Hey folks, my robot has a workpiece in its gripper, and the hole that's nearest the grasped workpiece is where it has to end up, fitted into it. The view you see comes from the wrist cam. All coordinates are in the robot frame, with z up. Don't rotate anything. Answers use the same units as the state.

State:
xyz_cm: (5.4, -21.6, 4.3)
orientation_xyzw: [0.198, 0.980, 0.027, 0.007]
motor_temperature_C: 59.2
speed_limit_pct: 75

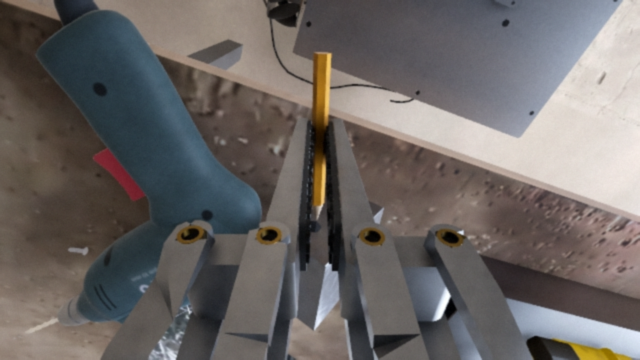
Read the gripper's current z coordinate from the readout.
4.3
